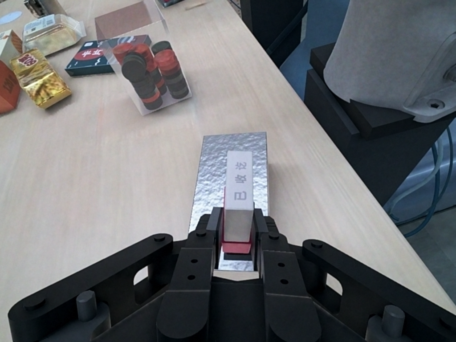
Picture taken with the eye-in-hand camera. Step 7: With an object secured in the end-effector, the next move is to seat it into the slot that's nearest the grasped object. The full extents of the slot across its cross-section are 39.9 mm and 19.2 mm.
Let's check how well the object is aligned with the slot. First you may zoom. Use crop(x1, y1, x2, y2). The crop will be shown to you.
crop(150, 140, 300, 290)
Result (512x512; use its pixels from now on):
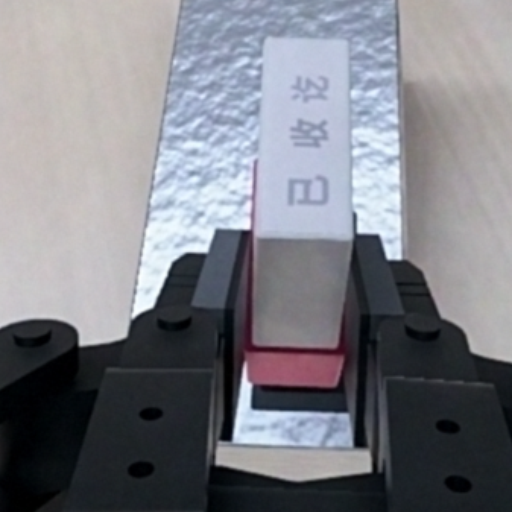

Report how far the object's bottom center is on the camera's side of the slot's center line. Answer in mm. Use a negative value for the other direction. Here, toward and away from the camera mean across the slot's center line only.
4.9

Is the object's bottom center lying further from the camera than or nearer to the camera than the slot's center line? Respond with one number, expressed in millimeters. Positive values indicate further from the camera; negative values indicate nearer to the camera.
-4.9

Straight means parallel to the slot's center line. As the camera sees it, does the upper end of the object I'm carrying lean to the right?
Yes

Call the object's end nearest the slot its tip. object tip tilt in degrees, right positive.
-9

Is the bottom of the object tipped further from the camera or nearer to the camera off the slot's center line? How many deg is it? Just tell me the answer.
Further, 4°

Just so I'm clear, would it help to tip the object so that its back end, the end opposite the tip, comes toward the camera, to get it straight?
No

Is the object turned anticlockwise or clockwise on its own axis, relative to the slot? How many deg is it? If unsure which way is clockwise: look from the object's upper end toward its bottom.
Anticlockwise, 2°

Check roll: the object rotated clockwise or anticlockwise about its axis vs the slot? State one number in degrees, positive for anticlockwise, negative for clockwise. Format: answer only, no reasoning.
2
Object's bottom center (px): [293, 291]
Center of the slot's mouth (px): [306, 304]
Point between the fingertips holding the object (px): [295, 294]
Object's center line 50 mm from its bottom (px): [302, 179]
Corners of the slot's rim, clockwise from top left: [271, 226], [349, 226], [346, 393], [259, 391]
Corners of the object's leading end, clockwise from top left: [255, 205], [336, 208], [337, 387], [246, 384]
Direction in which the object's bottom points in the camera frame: [0.00, 0.54, 0.84]
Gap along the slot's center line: 21.7 mm
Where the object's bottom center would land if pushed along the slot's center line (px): [307, 326]
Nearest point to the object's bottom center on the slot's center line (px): [293, 268]
